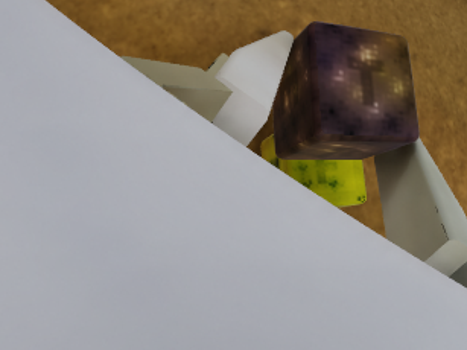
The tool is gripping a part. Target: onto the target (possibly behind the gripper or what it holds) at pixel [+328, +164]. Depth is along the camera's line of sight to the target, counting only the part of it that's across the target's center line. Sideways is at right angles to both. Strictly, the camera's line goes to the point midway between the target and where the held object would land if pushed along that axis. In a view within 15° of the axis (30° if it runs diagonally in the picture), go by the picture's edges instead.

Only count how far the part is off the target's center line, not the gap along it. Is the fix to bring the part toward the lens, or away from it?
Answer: Away from the lens, 9 mm.
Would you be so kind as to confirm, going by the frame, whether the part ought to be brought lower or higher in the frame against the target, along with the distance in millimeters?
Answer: Lower, 21 mm
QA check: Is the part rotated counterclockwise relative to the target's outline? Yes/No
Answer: No
